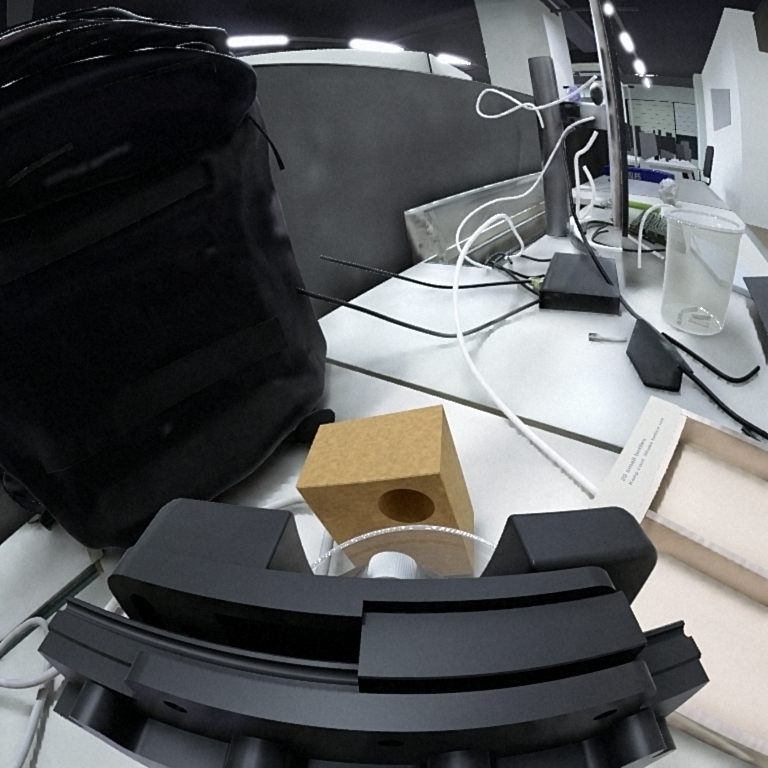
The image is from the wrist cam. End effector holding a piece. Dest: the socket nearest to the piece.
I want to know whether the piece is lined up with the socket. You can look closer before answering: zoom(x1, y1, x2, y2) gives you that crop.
zoom(310, 440, 470, 600)
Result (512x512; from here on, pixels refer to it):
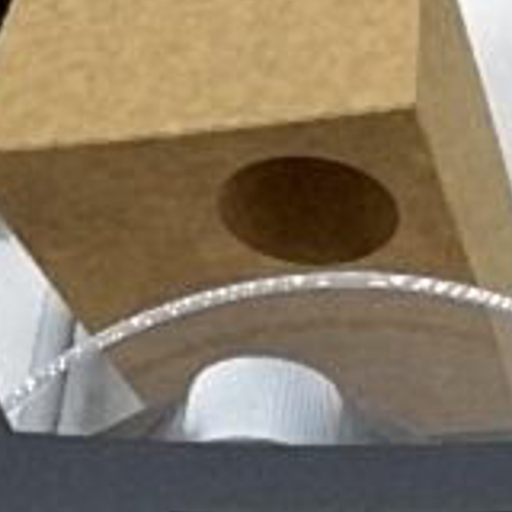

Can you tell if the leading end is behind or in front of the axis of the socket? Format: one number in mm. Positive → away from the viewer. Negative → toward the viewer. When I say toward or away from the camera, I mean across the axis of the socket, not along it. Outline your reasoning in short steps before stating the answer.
Leading end at (266, 397), socket at (307, 213)
Gap along the axis ≈ 23.4 mm
Pushed straight in, it lands at (286, 263)
Its miss has a component of 52.0 px away from the viewer
Scale that way ≈ 3.89 px/mm
Offset = 52.0 / 3.89 = 13.4 mm
Answer: 13.4

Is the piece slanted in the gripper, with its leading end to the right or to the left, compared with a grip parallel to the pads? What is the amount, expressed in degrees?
5° right

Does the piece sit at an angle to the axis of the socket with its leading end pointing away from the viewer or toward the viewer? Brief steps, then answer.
Leading end at (266, 397)
10 mm back along its center line: (258, 456)
If it were straight, that would be at (257, 460)
The difference has a component of 3.1 px toward the viewer
At about 3.03 px/mm, that's 3.1 / 3.03 = 1.0 mm
Its tail end leans asin(1.0 / 10) = 6° that way, so its leading end points away from the viewer
Answer: Away

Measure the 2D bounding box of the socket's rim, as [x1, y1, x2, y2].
[216, 156, 399, 265]

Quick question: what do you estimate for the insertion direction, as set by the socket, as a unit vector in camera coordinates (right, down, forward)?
[0.14, -0.57, 0.81]

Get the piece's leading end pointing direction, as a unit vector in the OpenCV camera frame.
[0.12, -0.48, 0.87]

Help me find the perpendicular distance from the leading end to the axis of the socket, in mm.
13.5
